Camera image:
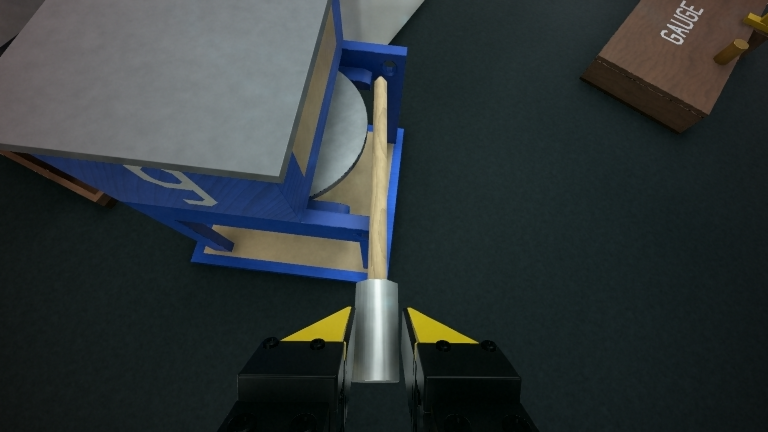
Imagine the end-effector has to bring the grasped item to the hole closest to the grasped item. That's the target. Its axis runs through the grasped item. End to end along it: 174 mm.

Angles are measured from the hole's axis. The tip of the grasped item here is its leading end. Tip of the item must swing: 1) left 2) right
2
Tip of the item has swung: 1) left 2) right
1
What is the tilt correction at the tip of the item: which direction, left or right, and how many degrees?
Right, 5°
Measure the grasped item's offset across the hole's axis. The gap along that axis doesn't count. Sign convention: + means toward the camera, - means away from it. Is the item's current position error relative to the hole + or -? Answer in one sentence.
The error is +.
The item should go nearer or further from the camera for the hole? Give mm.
Further, 2 mm.
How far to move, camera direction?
2 mm away from the camera.
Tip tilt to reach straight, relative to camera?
11° toward the camera.
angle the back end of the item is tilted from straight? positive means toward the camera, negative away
+11°
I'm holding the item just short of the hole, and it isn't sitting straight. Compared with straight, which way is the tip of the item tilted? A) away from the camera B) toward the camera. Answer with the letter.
A
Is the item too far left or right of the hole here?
left
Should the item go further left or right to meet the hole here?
right
